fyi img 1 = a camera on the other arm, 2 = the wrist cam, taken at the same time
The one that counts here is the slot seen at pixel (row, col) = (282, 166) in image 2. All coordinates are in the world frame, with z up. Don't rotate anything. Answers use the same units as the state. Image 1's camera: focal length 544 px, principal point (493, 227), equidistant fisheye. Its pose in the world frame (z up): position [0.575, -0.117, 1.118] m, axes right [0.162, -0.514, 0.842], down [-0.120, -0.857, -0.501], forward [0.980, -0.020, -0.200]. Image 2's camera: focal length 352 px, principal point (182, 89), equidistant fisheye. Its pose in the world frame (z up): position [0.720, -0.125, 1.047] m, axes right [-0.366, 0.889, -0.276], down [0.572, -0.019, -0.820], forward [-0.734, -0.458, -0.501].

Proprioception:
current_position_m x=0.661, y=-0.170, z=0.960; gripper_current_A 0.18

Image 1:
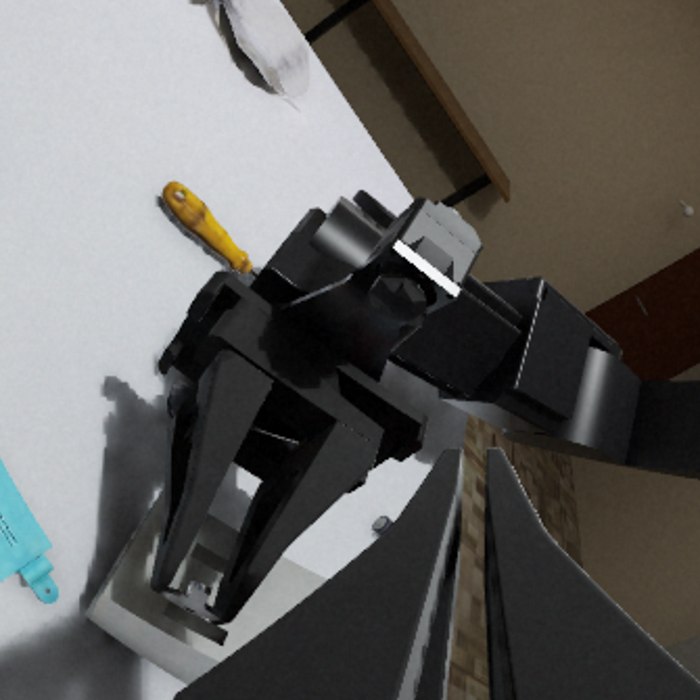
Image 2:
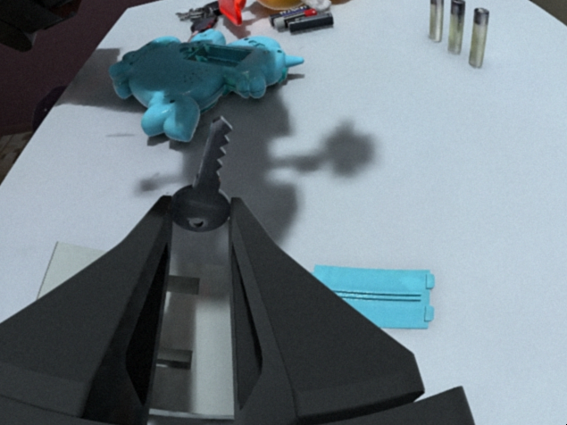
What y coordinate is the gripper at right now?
-0.170 m

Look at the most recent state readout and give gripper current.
0.18 A

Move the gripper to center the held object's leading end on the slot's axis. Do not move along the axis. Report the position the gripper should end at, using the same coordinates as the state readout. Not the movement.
x=0.671, y=-0.175, z=0.962

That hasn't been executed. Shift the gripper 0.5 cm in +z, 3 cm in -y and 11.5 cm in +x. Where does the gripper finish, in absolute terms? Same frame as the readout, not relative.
x=0.776, y=-0.200, z=0.965
